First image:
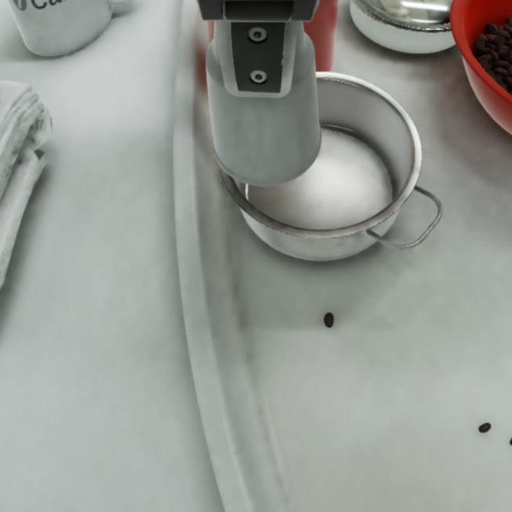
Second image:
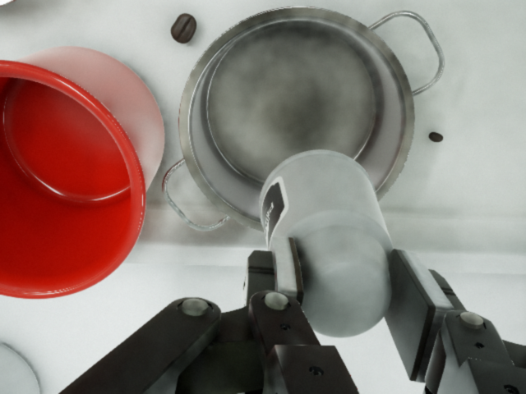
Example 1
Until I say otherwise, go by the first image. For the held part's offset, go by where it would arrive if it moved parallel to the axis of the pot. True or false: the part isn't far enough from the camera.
True
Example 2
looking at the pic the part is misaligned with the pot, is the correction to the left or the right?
to the right
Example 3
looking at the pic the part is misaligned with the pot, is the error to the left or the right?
to the left
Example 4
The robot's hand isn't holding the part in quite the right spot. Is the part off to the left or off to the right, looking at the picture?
It's off to the left.
